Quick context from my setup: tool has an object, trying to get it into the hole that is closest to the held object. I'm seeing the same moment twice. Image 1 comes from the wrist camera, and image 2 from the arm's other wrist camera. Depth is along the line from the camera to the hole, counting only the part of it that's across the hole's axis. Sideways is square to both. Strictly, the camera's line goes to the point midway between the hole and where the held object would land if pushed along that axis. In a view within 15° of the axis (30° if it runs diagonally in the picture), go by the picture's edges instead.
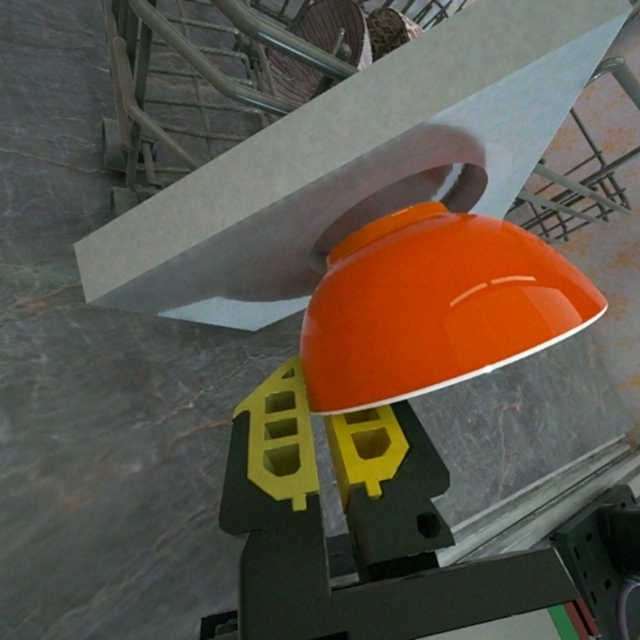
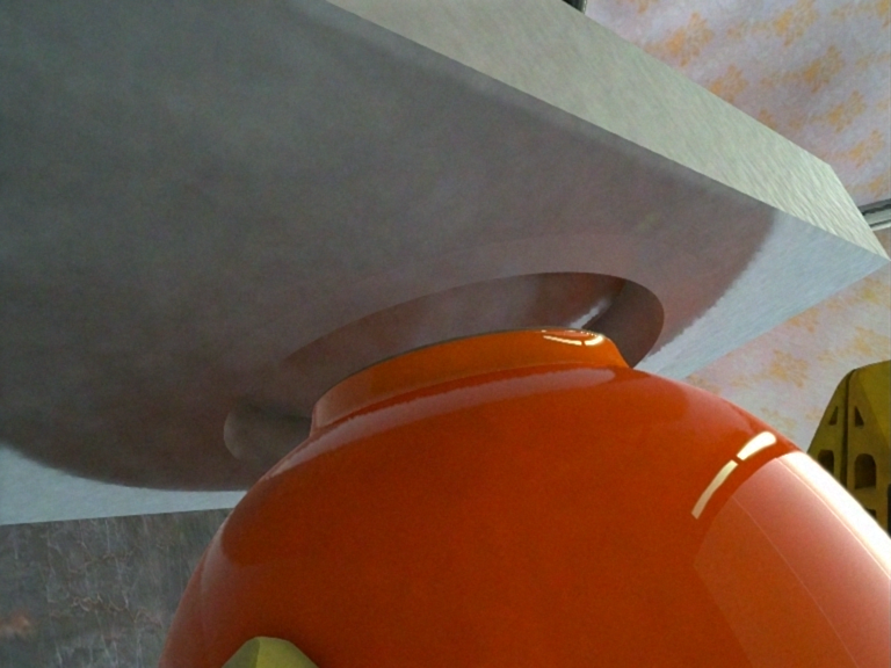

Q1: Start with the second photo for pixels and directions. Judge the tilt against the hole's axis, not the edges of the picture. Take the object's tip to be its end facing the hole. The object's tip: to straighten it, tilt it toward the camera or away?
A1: Away, by 4°.

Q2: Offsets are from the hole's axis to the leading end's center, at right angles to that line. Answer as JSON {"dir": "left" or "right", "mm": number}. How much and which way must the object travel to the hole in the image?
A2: {"dir": "left", "mm": 2.9}

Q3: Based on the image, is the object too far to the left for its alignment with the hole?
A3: No

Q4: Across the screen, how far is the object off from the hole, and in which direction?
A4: 2.9 mm to the right

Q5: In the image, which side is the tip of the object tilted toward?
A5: Right

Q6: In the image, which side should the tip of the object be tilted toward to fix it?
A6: Left

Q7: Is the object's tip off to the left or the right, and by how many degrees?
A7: The right, 5°

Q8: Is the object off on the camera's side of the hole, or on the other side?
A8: the camera's side

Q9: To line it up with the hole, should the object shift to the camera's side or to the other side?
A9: the other side

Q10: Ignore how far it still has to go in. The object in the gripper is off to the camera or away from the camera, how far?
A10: To the camera, 11.5 mm.
